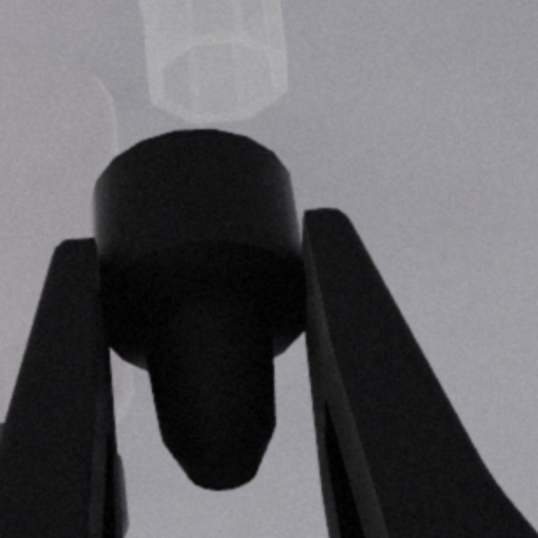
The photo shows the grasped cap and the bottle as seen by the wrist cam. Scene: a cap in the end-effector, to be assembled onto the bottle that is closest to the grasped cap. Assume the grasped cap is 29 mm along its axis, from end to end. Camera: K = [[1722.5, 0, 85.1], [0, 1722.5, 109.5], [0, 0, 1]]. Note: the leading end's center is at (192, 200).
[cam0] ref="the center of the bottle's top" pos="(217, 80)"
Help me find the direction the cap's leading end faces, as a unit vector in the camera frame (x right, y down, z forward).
[-0.02, -0.69, 0.73]

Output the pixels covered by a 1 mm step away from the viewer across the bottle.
6.6

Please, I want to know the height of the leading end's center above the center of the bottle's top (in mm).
13.2

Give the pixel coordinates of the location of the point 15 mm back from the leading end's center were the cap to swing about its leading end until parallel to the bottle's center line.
(206, 344)

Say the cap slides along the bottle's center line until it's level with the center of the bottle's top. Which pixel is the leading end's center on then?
(181, 86)

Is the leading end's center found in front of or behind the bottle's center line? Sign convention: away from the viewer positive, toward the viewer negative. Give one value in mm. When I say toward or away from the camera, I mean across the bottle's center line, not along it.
0.4

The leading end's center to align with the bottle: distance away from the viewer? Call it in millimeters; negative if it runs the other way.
-0.4

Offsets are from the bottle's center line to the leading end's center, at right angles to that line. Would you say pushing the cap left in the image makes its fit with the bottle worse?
Yes

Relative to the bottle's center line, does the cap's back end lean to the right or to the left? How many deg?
0°

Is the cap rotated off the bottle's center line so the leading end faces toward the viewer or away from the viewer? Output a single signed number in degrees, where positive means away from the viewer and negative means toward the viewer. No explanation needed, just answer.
8

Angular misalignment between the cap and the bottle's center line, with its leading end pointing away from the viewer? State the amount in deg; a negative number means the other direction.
8
